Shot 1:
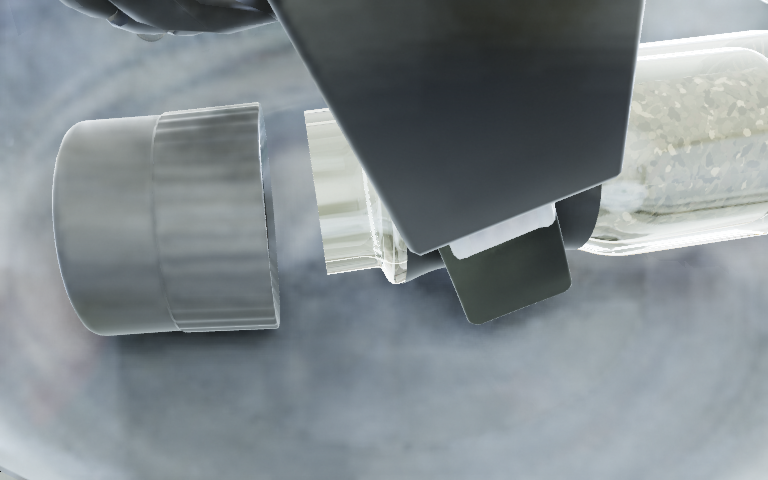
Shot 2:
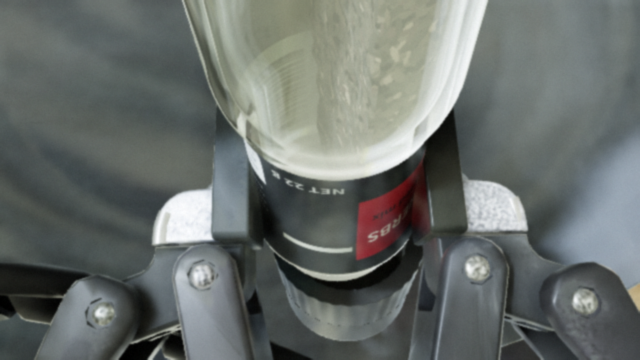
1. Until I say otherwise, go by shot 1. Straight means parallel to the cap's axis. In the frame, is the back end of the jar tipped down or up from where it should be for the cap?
up

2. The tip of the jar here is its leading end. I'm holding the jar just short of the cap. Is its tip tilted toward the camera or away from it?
Away from the camera.

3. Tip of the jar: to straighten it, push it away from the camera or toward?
Toward

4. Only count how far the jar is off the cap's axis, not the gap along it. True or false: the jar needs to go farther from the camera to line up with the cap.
False

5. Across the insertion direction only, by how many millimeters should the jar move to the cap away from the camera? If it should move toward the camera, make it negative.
-1.4 mm

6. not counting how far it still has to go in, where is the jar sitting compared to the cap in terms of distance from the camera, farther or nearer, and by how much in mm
farther, 1.4 mm

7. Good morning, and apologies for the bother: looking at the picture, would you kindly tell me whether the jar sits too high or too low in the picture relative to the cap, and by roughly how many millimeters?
Too high, by 3.7 mm

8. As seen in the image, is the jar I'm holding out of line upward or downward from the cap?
upward

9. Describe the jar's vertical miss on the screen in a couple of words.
Too far up
